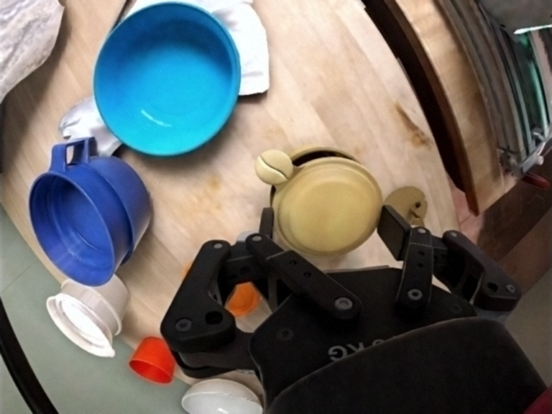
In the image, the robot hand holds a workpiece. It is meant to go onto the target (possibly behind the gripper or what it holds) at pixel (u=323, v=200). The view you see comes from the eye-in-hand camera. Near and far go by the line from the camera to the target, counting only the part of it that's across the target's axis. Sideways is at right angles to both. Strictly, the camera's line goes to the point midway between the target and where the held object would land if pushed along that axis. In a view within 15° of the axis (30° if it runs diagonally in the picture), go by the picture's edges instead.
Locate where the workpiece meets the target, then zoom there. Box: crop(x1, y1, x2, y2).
crop(190, 70, 420, 300)
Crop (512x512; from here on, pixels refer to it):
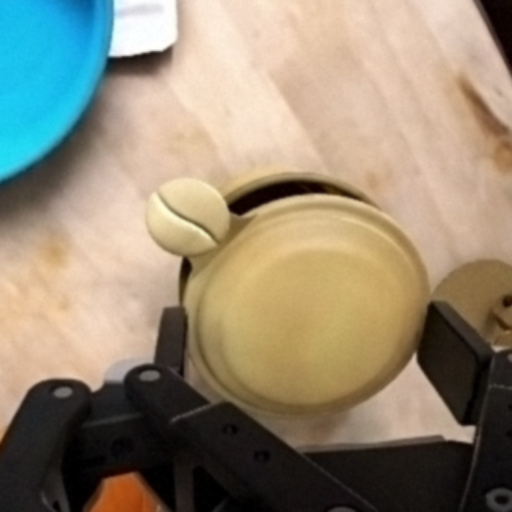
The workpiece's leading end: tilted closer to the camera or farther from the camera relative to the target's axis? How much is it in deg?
4.4° closer
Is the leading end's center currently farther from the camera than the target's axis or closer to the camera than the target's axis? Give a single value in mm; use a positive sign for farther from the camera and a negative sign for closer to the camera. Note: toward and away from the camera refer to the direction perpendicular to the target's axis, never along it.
6.5
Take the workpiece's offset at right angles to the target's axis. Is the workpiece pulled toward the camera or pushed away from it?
pushed
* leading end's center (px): (309, 316)
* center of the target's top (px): (297, 291)
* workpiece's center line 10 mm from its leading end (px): (315, 334)
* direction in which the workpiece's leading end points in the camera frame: [0.01, -0.48, 0.88]
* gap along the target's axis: 5.7 mm
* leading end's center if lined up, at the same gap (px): (301, 298)
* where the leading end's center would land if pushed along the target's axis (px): (305, 309)
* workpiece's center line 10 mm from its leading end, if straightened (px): (316, 331)
